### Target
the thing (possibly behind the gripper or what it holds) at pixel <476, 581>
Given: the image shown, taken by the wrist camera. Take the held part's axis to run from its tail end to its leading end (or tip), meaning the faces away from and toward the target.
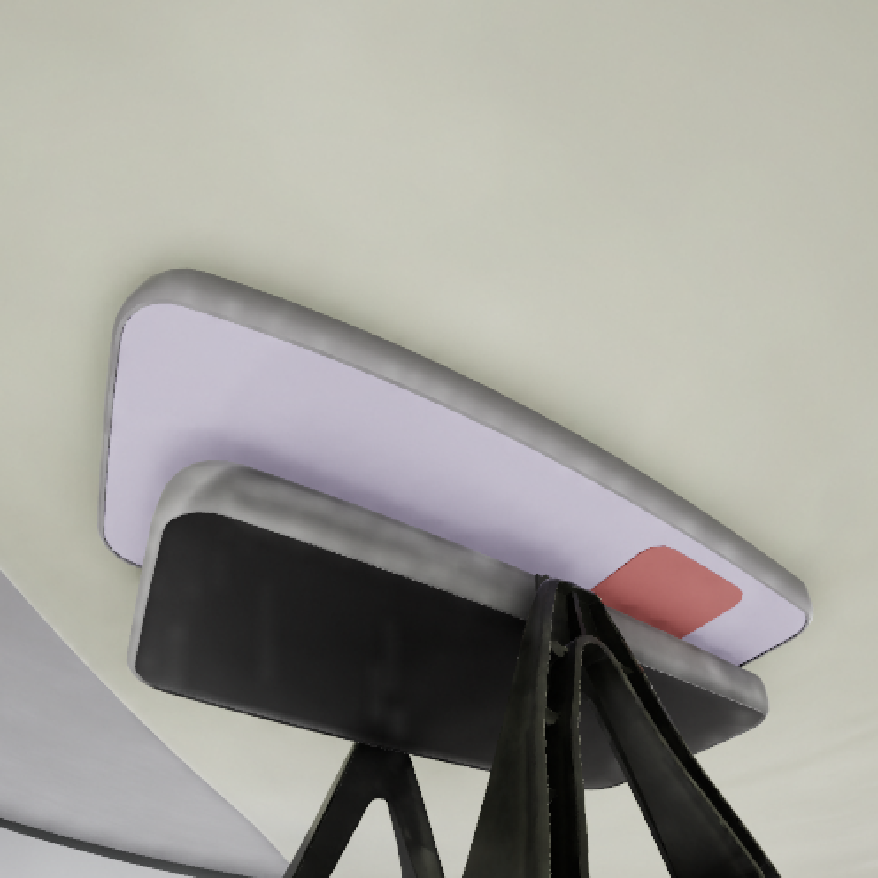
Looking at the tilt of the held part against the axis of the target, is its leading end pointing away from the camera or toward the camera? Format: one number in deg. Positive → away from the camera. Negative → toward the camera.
1
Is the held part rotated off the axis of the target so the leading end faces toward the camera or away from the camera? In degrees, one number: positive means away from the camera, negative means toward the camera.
1
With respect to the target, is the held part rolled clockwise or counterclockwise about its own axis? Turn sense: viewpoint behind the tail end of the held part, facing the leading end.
Clockwise
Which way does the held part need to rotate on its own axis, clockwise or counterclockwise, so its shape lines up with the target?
Counterclockwise
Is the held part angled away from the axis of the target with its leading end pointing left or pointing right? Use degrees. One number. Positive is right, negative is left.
-3
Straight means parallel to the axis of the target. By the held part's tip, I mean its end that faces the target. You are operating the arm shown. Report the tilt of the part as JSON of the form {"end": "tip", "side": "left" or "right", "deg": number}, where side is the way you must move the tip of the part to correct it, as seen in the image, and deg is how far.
{"end": "tip", "side": "right", "deg": 3}
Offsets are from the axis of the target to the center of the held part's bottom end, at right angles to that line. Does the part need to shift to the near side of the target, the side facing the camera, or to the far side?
near
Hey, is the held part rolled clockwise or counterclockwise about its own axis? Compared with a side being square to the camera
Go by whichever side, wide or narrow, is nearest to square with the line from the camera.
Clockwise
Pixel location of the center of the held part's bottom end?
(474, 666)
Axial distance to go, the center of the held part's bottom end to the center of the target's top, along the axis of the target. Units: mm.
7.0 mm
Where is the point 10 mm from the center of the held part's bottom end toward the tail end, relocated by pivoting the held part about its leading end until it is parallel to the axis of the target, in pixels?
(472, 704)
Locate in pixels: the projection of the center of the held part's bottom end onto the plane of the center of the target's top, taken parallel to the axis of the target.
(475, 641)
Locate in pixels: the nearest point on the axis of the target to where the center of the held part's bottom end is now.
(475, 609)
